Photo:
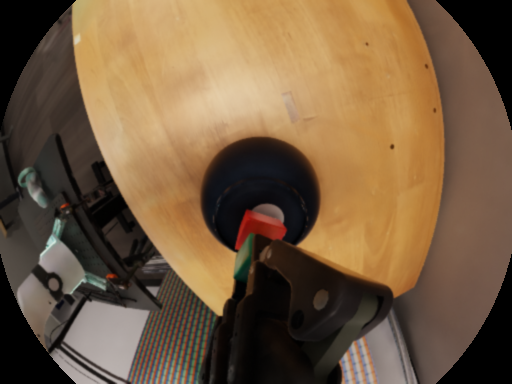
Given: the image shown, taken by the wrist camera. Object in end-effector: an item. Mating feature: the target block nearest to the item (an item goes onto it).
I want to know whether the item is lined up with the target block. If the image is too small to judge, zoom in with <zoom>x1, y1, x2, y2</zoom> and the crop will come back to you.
<zoom>200, 190, 310, 300</zoom>
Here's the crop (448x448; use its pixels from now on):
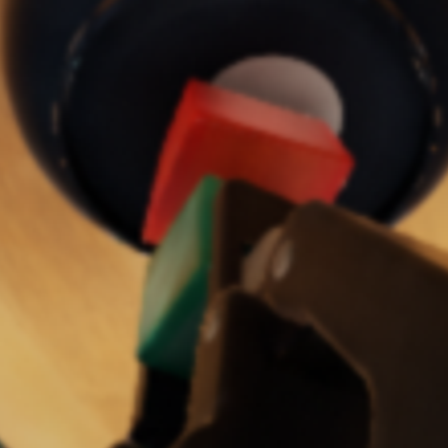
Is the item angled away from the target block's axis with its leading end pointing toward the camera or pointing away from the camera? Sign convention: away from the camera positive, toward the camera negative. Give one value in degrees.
4
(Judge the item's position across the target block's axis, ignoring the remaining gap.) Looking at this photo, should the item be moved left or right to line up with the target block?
It should be moved right.
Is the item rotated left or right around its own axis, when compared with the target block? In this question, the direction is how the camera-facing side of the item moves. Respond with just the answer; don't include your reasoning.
right
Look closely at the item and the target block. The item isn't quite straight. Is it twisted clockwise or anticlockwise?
clockwise
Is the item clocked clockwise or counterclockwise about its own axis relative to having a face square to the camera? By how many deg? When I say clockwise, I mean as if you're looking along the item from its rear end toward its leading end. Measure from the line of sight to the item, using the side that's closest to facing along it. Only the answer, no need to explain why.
clockwise, 31°
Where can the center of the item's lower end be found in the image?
(231, 244)
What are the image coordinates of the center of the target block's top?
(244, 206)
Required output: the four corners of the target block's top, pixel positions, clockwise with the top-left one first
(193, 113), (356, 164), (287, 283), (140, 242)
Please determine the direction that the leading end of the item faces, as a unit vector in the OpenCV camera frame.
[-0.02, -0.34, 0.94]
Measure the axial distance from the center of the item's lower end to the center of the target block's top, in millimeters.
15.7 mm
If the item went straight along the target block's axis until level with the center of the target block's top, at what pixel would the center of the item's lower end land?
(232, 198)
